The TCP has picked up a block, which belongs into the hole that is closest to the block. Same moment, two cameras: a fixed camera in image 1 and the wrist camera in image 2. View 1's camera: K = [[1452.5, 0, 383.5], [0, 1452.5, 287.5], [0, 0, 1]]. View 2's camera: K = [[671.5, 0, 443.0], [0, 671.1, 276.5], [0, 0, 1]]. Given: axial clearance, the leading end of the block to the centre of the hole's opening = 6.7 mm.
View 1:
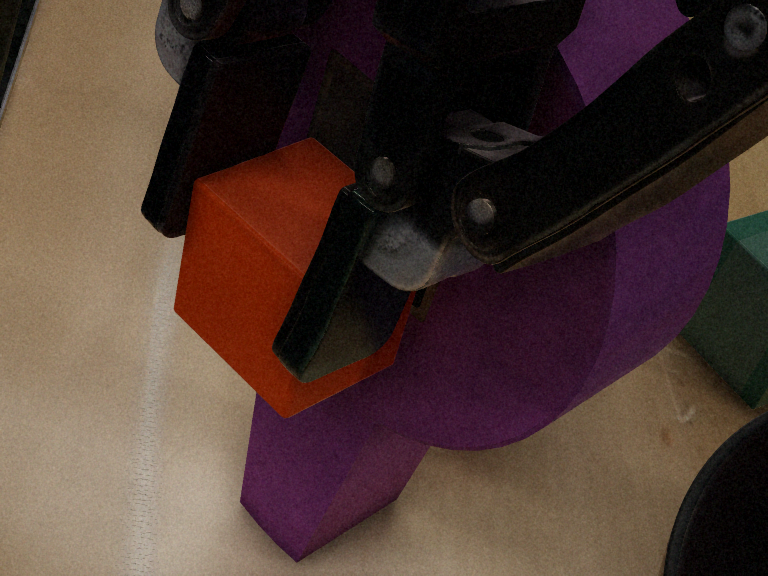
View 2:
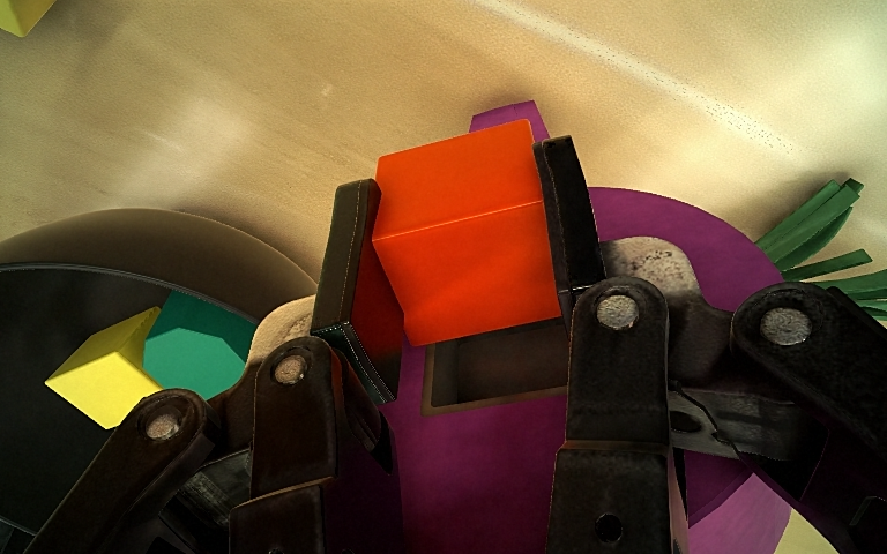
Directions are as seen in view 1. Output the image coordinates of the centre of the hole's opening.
(378, 187)
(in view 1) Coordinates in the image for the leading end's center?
(355, 250)
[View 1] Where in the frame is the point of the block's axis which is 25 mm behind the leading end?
(250, 297)
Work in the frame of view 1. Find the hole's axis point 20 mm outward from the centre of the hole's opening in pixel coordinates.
(297, 222)
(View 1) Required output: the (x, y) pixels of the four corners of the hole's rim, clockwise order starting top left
(336, 61), (469, 173), (418, 310), (298, 200)
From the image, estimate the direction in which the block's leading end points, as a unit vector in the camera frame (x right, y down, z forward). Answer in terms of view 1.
[0.71, -0.34, 0.62]
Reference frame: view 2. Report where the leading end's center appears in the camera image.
(486, 282)
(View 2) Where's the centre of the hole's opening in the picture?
(514, 331)
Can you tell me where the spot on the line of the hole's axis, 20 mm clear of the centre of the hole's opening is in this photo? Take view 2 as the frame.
(489, 258)
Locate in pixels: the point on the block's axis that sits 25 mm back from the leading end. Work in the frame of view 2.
(455, 185)
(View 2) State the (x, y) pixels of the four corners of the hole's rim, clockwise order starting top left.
(439, 294), (587, 264), (609, 378), (430, 408)
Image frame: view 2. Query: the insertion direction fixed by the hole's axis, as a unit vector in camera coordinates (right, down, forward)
[0.30, 0.75, 0.60]
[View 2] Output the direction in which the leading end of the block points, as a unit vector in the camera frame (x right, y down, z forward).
[0.28, 0.75, 0.60]
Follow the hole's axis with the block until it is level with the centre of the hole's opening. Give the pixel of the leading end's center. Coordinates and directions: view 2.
(494, 305)
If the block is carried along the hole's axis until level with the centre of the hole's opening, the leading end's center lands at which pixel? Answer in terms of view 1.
(380, 238)
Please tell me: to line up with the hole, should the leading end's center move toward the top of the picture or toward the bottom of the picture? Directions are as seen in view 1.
up
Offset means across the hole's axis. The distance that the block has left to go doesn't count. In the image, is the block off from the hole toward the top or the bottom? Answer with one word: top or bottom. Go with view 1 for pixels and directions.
bottom
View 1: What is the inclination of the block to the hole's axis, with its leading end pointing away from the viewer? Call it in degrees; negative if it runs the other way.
-1
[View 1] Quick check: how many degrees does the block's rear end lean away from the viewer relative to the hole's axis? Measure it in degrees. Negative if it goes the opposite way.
1
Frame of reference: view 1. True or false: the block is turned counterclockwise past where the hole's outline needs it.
True
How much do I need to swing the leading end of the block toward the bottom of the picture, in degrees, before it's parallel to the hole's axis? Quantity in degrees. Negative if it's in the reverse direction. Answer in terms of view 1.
-1
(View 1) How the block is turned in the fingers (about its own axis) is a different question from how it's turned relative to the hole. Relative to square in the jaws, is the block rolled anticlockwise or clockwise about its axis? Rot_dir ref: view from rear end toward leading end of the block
anticlockwise
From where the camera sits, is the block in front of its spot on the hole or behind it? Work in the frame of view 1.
behind
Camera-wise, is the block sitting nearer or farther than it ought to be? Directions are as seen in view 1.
farther
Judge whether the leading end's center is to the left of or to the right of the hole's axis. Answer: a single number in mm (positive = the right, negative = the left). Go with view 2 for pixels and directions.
-2.1
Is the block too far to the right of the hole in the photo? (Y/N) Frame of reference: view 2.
N
